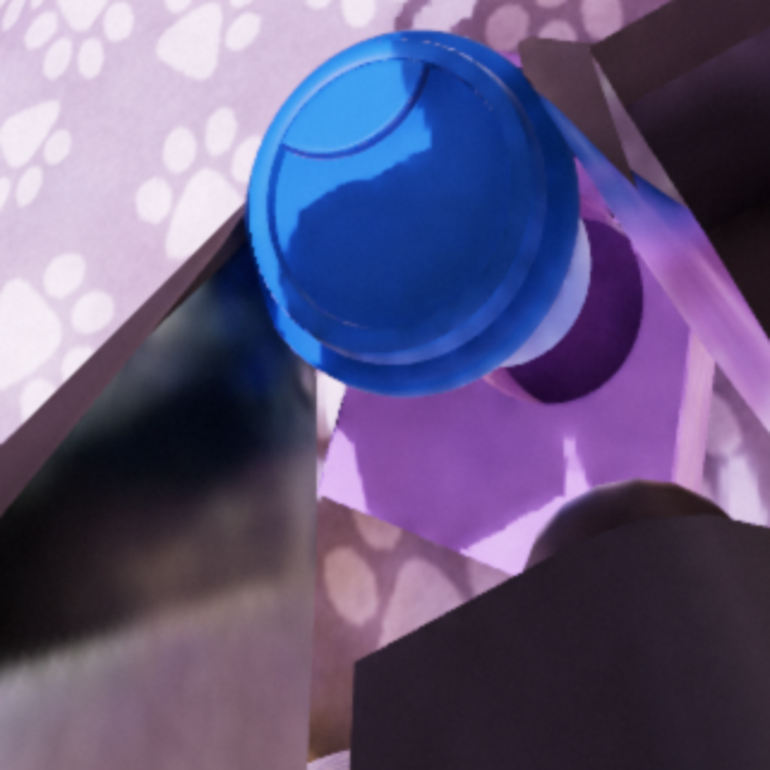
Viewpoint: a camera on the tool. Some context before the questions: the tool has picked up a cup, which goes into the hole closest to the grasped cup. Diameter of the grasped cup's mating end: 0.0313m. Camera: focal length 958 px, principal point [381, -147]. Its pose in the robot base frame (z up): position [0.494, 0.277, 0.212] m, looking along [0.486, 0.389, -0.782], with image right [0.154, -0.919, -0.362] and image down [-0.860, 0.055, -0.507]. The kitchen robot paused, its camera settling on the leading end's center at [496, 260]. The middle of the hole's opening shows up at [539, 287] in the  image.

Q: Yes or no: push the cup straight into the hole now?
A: Yes. It's lined up and straight, so slide it straight in.
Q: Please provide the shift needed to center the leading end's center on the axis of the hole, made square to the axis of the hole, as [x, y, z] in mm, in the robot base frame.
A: [0.0, -0.3, 0.0]
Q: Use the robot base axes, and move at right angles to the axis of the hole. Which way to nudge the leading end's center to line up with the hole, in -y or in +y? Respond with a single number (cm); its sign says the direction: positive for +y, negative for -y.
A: 0.0
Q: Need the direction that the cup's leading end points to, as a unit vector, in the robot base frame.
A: [-0.01, 0.00, -1.00]
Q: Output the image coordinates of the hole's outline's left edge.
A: [443, 293]
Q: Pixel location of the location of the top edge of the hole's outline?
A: [531, 183]
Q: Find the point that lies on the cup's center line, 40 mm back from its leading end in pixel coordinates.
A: [398, 193]
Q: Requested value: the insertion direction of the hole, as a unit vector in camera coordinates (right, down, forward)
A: [0.36, 0.51, 0.78]
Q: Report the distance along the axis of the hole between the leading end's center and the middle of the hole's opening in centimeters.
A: 2.5 cm
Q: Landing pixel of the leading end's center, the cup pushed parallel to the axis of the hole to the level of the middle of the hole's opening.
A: [538, 287]
